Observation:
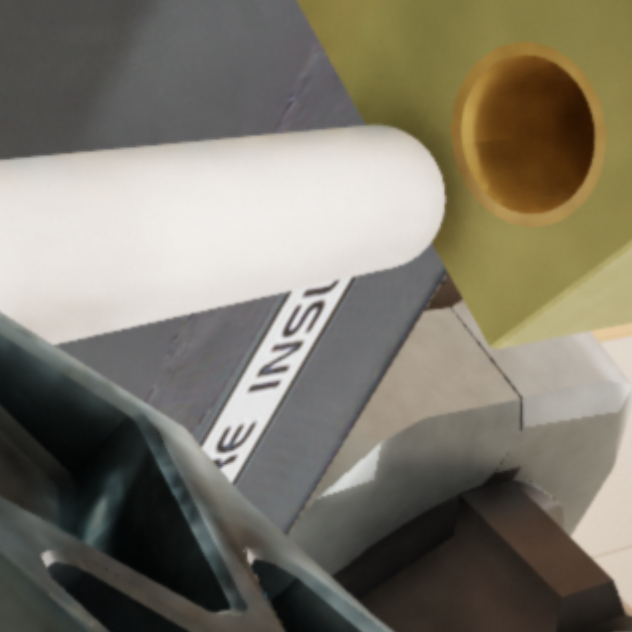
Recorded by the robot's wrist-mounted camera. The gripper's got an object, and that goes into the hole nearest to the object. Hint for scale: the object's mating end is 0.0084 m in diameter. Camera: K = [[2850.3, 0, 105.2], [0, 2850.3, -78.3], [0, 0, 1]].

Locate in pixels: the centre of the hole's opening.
(526, 134)
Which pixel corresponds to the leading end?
(378, 196)
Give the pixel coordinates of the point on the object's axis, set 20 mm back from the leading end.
(244, 217)
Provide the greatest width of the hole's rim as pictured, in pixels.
159
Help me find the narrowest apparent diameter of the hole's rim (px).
132
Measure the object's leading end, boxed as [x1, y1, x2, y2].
[311, 125, 446, 268]
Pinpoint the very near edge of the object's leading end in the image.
(445, 189)
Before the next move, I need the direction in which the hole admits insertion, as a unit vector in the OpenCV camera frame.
[0.67, 0.00, 0.74]
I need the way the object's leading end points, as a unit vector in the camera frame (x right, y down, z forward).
[0.43, 0.03, 0.90]
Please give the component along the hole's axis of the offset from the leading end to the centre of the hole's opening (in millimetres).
2
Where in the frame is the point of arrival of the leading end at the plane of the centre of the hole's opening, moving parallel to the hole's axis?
(400, 193)
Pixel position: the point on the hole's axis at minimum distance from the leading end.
(504, 136)
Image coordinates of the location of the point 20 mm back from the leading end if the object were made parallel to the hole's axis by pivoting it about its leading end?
(152, 223)
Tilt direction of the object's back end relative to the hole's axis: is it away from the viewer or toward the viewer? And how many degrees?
17° toward
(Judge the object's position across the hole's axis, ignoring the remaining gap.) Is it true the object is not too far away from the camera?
No
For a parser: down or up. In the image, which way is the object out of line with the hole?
down
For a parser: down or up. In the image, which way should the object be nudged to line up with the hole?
up
